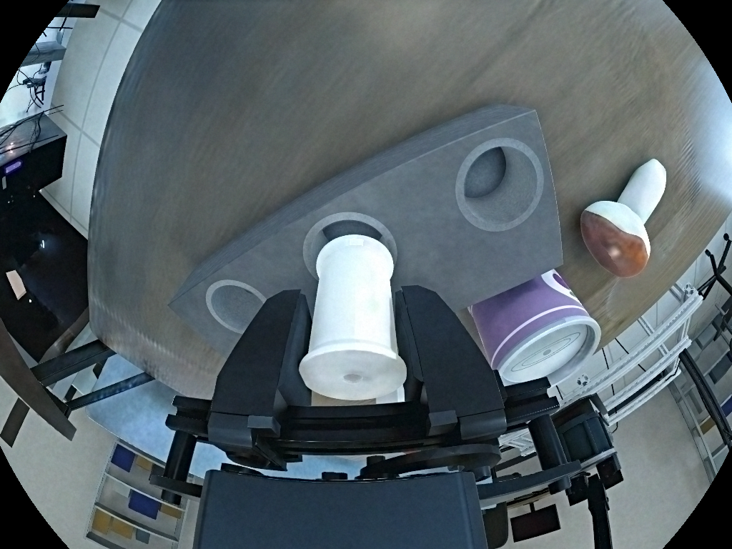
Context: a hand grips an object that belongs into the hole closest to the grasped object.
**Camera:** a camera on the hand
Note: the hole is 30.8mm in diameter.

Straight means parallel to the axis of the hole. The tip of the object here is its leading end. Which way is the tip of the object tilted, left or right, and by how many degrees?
Left, 2 degrees

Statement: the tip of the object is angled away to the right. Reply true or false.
false

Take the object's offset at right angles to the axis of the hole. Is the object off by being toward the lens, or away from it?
Away from the lens, 2.8 mm.

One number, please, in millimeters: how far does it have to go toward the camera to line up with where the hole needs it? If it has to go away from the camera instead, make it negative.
+2.8 mm

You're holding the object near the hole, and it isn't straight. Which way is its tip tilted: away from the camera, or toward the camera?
toward

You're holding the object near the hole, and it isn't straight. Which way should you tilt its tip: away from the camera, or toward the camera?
away

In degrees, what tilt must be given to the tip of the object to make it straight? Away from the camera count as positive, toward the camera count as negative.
+5°

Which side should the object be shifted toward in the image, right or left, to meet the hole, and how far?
Left, 2.4 mm

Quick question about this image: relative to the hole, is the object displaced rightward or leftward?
It's displaced rightward.
